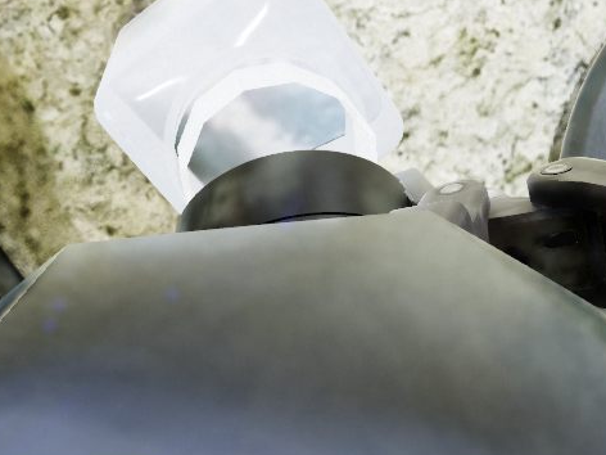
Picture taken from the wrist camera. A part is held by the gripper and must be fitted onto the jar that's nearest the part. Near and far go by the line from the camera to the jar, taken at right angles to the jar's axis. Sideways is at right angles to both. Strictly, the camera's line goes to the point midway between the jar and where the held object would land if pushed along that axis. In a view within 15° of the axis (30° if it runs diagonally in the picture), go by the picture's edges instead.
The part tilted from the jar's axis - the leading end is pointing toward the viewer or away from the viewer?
Toward
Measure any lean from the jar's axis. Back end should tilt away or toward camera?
toward
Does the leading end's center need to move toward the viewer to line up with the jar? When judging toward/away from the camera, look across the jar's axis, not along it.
Yes
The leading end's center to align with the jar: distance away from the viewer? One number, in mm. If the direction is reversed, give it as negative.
-9
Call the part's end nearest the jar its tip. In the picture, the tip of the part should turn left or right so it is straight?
left
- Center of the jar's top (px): (281, 174)
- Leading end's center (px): (294, 234)
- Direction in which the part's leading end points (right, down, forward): [-0.14, -0.82, 0.56]
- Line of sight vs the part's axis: 52°
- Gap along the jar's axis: 12 mm
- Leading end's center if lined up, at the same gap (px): (291, 195)
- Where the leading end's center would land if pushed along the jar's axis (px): (285, 212)
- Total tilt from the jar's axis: 26°
